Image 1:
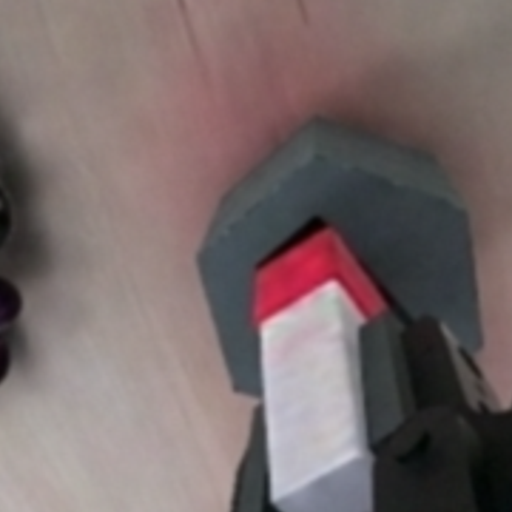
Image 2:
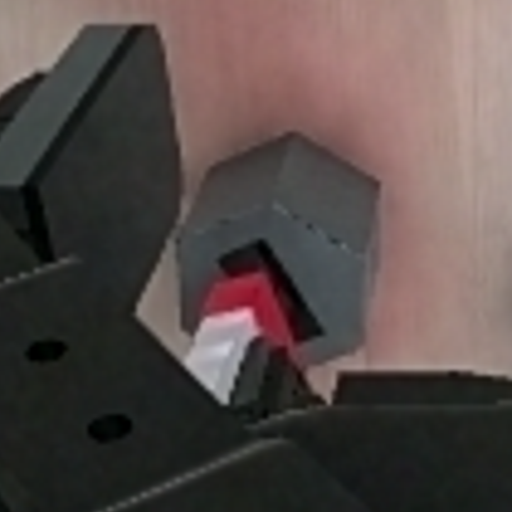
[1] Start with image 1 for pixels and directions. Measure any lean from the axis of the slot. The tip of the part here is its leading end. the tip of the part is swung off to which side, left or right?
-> left
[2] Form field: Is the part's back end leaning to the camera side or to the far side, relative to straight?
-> The back end leans 3° to the far side.
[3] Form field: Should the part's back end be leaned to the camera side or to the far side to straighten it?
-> The back end should be leaned 3° to the camera side.
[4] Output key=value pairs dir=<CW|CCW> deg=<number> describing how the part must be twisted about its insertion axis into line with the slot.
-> dir=CCW deg=8
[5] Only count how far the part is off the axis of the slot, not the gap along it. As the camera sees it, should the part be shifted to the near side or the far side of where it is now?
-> the far side
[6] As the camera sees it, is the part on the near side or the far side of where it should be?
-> the near side
